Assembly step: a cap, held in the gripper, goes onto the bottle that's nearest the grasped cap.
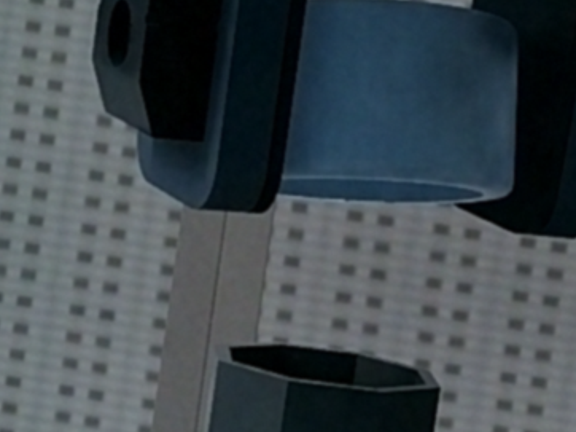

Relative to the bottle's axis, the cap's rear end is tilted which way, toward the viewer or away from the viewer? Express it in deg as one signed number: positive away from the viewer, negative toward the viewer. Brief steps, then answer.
If it were straight, the cap would be seen about 85° from end-on
It's seen about 95° from end-on
Its rear end leans 95 - 85 = 10° away from the viewer, so its lower end points toward the viewer
Answer: +10
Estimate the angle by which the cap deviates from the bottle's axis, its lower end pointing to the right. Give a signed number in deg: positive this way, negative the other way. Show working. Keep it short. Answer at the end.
Lower end at (365, 190)
10 mm back along its center line: (369, 91)
If it were straight, that would be at (380, 91)
The difference has a component of 10.4 px to the left
At about 10.02 px/mm, that's 10.4 / 10.02 = 1.0 mm
Its rear end leans asin(1.0 / 10) = 6° that way, so its lower end points to the right
Answer: +6
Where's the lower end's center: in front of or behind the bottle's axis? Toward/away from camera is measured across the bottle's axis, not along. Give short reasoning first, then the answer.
Lower end at (365, 190), bottle at (326, 364)
Gap along the axis ≈ 18.6 mm
Pushed straight on, it lands at (339, 372)
Its miss has a component of 5.5 px toward the viewer
Scale that way ≈ 1.7 px/mm
Offset = 5.5 / 1.7 = 3.2 mm
Answer: In front
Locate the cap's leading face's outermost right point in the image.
(512, 196)
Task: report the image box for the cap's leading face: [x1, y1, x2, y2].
[217, 175, 513, 204]
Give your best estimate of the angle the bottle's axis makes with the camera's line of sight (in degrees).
80
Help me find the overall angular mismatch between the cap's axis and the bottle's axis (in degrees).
12
